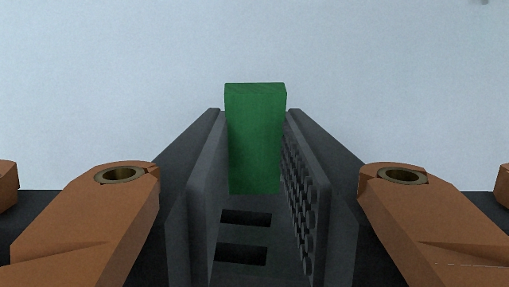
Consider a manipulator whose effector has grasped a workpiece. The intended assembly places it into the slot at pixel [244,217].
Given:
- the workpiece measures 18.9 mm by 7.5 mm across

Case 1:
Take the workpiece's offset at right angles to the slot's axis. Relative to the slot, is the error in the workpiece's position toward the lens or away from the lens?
Away from the lens
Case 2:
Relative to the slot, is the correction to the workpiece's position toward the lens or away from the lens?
Toward the lens
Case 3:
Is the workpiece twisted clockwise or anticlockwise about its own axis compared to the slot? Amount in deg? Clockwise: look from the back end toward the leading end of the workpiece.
anticlockwise, 10.3°
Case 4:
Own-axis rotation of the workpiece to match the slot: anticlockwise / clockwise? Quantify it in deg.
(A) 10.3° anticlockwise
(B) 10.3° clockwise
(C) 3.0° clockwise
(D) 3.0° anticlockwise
B
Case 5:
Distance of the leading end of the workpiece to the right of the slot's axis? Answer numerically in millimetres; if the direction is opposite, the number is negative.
3.4
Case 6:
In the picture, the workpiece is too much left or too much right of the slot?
Too much right
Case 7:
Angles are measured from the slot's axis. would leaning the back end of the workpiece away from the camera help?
yes
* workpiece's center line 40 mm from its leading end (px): (255, 94)
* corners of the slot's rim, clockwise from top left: (219, 208), (272, 213), (270, 227), (214, 222)
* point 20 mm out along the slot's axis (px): (244, 168)
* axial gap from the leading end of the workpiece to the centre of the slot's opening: 5.5 mm
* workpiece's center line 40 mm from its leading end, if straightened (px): (254, 85)
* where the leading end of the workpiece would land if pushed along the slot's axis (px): (253, 200)
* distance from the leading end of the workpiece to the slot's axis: 11.7 mm
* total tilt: 12.0°
